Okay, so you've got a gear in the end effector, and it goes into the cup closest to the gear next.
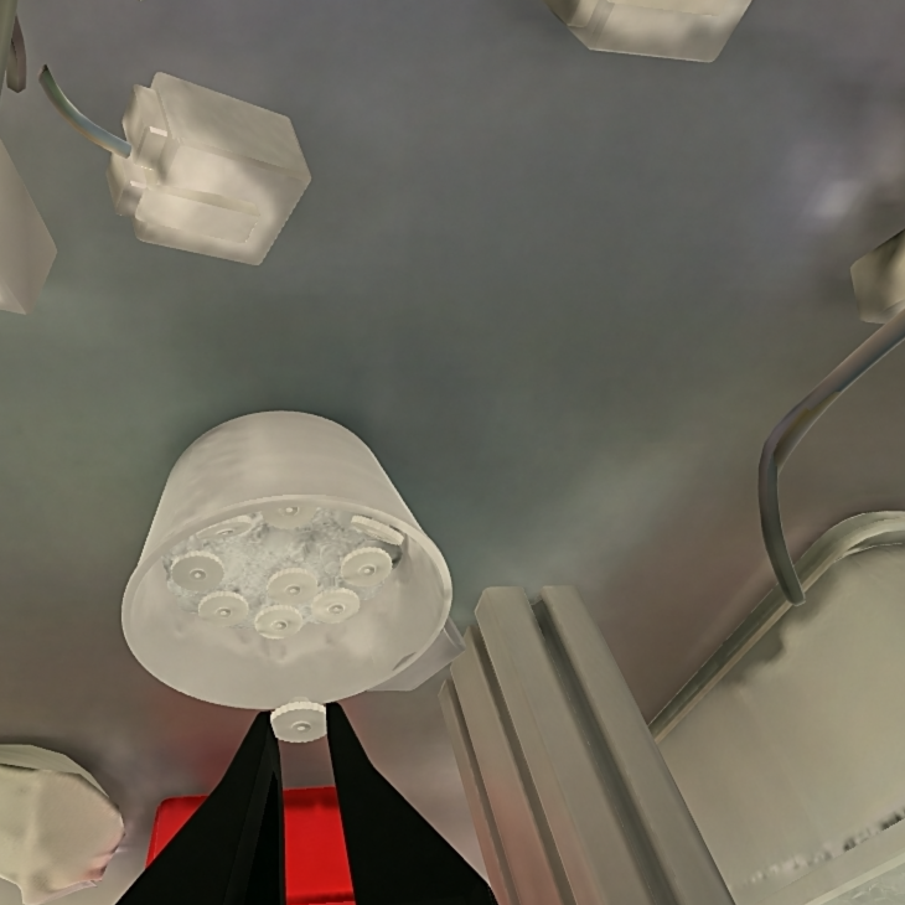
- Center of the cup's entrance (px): [289, 623]
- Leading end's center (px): [299, 702]
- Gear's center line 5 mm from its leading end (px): [300, 719]
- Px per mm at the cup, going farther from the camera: 2.2

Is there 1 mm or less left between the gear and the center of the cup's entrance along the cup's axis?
No
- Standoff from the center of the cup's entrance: 28.3 mm
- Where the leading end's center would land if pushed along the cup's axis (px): [288, 615]
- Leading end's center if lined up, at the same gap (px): [299, 709]

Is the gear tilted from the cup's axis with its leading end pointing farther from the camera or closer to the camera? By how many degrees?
1 degree farther

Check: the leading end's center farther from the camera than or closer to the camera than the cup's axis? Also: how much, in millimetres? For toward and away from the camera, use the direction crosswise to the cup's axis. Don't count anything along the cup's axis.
3.6 mm closer

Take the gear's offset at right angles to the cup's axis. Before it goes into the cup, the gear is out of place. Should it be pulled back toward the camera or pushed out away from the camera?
Pushed out
